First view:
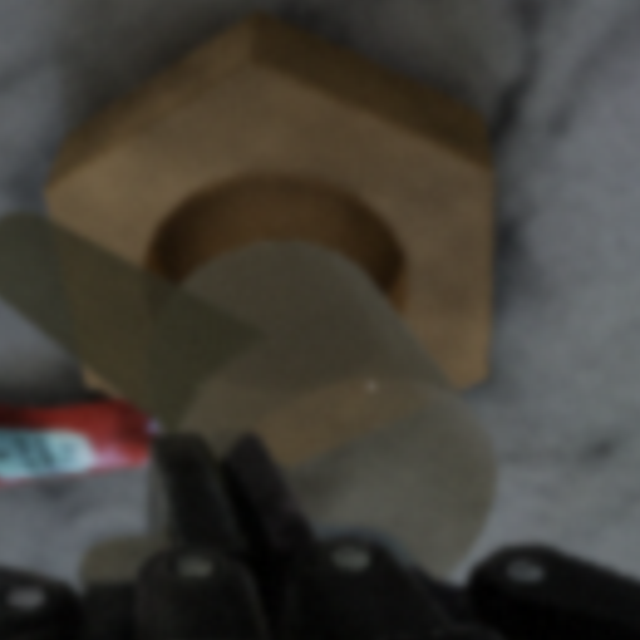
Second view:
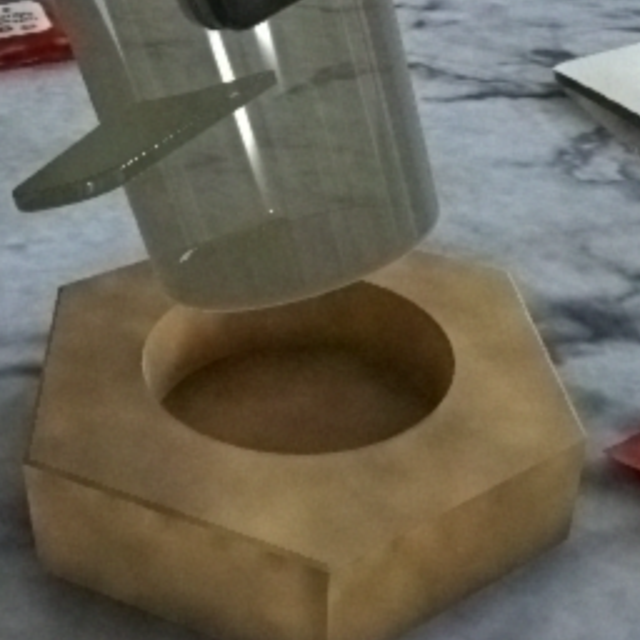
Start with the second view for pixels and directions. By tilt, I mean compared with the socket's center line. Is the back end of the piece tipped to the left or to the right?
left
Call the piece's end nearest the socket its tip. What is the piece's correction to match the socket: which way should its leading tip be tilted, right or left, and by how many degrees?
Left, 17 degrees
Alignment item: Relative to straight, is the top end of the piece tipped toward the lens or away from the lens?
The top end is tipped 12° away from the lens.
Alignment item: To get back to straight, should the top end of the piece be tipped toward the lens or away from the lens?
The top end should be tipped 12° toward the lens.
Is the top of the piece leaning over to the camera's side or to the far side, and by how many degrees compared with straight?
To the far side, 12 degrees.
